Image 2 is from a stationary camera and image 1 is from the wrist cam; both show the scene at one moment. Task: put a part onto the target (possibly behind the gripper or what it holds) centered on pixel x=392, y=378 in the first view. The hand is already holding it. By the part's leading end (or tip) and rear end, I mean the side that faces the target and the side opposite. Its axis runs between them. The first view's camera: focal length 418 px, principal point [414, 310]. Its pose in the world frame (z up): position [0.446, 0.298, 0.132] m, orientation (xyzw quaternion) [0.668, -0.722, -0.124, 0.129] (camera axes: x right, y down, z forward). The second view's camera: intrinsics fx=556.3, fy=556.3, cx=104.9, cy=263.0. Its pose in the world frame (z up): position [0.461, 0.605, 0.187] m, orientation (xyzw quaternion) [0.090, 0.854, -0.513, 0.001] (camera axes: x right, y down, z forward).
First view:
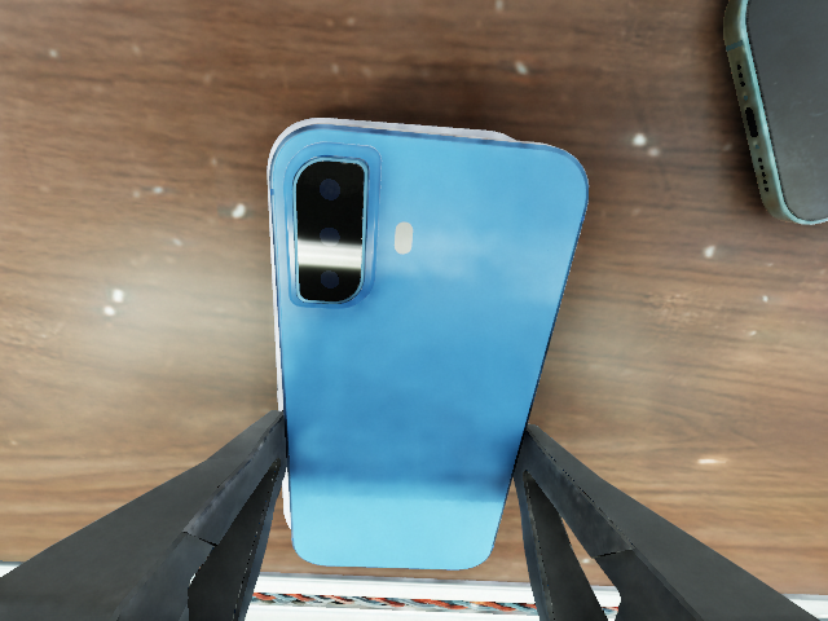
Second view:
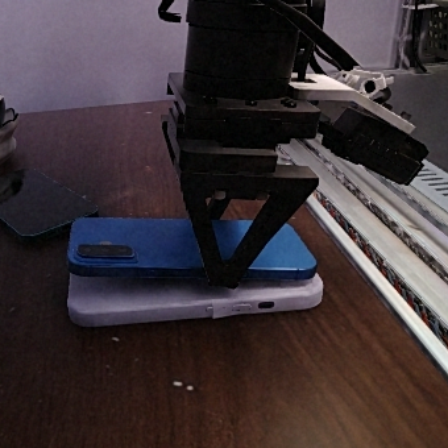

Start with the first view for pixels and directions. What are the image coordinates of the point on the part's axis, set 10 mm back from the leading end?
[408, 417]
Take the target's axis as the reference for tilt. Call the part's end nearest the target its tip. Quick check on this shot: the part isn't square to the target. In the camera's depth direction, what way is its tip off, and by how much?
Toward the camera, 6.2°
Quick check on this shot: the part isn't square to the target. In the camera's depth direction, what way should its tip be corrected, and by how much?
Away from the camera, 6.2°
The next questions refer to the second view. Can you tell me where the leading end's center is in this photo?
[185, 251]
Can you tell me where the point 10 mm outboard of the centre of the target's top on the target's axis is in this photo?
[187, 256]
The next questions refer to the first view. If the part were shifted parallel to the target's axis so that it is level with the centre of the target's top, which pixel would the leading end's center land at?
[408, 377]
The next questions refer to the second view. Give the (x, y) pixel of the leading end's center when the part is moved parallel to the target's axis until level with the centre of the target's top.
[186, 266]
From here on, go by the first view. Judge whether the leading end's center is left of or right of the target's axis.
Right
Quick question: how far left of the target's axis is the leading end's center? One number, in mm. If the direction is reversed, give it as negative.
-5
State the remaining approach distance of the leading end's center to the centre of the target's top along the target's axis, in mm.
10 mm
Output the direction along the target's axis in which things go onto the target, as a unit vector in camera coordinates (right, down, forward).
[-0.02, -0.35, 0.94]
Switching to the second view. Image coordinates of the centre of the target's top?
[188, 270]
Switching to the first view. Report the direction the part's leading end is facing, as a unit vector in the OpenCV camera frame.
[-0.02, -0.45, 0.89]
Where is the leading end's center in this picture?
[408, 395]
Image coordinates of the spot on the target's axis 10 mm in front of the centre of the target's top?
[391, 394]
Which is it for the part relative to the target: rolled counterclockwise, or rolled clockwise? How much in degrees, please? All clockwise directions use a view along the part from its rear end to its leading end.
1.0° clockwise
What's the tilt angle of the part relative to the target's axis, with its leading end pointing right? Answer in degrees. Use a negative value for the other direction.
-0.5
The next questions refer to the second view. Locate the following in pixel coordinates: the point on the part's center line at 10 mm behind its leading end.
[187, 237]
